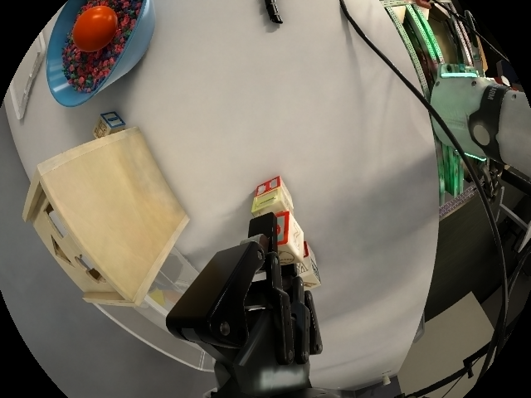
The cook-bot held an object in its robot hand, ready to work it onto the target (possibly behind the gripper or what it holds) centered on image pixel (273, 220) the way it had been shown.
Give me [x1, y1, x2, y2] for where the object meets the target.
[230, 170, 330, 270]
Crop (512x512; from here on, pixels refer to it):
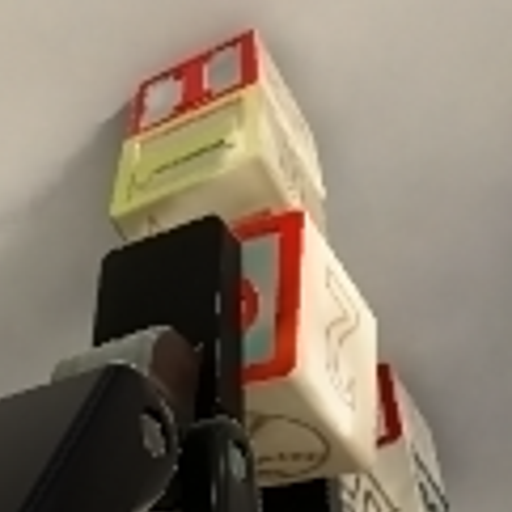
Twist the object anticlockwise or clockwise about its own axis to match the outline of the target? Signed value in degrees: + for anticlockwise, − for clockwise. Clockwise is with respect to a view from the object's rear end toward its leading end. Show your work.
Across its leading end, its midline runs from (183, 303) to (343, 263)
Matched to the target, that would run from (182, 302) to (343, 264)
So it's rolled about 1° anticlockwise
Final answer: -1
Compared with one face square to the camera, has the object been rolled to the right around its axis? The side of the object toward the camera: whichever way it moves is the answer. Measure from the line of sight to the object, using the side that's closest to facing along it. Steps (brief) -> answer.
Across its leading end, its midline runs from (183, 303) to (343, 263)
Square to the camera, that would run from (171, 276) to (349, 291)
So it's rolled about 29° to the left
Final answer: no
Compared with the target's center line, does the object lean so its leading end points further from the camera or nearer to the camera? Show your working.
If it were straight, the object would be seen about 35° from end-on
It's seen about 52° from end-on
Its rear end leans 52 - 35 = 17° further from the camera, so its leading end points nearer to the camera
Final answer: nearer
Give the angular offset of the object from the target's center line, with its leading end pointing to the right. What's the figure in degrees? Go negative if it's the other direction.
6
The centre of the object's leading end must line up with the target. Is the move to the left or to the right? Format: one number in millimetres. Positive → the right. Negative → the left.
-6.1
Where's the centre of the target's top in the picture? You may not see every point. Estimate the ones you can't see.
(224, 255)
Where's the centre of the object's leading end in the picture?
(260, 284)
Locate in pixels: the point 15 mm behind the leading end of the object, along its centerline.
(253, 359)
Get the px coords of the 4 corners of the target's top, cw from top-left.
(106, 219), (264, 151), (337, 289), (188, 347)
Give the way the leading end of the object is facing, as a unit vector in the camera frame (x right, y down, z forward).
[0.12, -0.70, 0.71]
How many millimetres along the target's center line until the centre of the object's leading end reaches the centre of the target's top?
9.4 mm
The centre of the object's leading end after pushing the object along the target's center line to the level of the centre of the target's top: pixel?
(258, 253)
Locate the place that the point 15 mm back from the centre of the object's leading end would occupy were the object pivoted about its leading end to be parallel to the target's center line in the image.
(263, 340)
